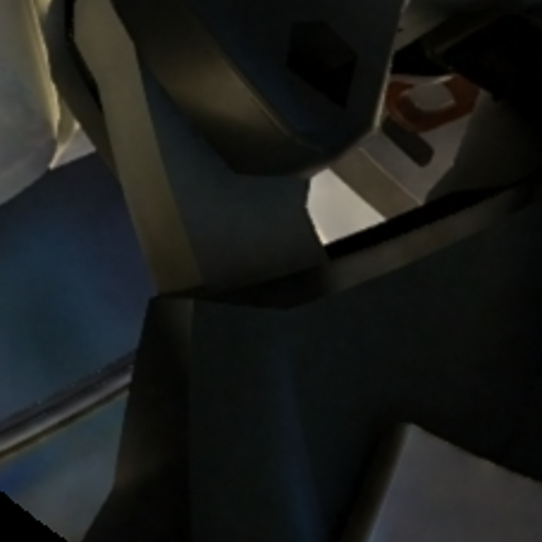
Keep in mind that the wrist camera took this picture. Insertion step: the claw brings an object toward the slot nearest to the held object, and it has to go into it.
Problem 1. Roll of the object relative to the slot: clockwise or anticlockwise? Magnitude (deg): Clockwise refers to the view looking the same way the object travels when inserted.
Clockwise, 8°
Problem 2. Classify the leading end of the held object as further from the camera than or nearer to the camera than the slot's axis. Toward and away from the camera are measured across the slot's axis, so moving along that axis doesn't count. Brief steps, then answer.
Leading end at [396, 110], slot at [408, 140]
Gap along the axis ≈ 7.9 mm
Pushed straight in, it lands at [383, 115]
Its miss has a component of 13.4 px nearer to the camera
Scale that way ≈ 2.44 px/mm
Offset = 13.4 / 2.44 = 5.5 mm
=> Nearer
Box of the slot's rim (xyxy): [377, 108, 437, 171]
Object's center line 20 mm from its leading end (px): [433, 95]
